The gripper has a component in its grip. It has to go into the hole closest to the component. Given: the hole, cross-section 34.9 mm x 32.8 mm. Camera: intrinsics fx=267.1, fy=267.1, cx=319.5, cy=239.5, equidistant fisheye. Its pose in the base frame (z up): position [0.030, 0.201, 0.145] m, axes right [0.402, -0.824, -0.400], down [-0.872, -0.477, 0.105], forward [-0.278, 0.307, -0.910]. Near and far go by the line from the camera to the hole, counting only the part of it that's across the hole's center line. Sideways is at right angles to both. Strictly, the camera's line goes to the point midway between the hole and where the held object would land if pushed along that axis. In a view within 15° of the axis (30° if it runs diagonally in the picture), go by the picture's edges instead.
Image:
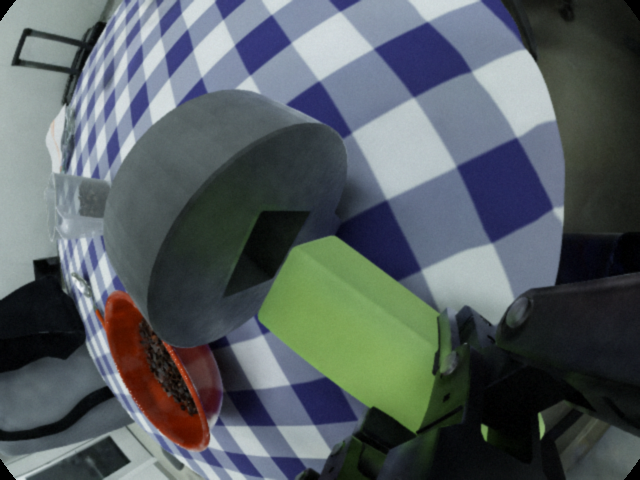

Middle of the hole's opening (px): (268, 252)
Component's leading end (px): (293, 271)
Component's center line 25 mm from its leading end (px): (349, 314)
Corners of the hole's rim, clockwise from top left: (261, 211), (311, 209), (273, 278), (220, 300)
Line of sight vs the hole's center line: 67°
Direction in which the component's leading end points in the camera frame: [-0.78, -0.57, 0.26]
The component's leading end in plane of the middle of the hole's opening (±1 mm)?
No
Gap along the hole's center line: 10.3 mm
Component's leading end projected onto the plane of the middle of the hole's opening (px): (273, 254)
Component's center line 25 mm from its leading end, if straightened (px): (348, 315)
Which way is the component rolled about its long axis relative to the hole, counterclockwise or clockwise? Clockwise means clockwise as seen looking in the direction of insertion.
Counterclockwise
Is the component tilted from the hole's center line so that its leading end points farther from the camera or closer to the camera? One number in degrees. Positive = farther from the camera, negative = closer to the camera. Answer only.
-1
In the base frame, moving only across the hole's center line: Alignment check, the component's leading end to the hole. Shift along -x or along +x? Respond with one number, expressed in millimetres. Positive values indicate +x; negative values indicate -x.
2.2
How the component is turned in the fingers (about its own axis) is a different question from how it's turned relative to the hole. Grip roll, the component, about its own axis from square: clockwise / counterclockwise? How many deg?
1° counterclockwise
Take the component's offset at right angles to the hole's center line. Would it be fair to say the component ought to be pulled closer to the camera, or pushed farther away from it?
pulled
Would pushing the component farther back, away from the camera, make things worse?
Yes
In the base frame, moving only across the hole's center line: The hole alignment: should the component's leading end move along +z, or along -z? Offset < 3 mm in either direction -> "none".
+z
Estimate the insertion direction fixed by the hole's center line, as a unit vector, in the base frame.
[0.12, 0.99, 0.00]
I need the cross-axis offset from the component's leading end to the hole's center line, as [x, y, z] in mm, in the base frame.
[2.2, -0.3, 4.9]
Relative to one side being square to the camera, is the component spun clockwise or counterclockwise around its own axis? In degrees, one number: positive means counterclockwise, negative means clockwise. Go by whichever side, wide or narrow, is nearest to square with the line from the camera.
30
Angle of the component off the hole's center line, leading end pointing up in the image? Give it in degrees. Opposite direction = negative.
0
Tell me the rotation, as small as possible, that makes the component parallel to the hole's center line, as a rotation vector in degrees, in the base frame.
[-1, 0, 0]
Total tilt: 1°
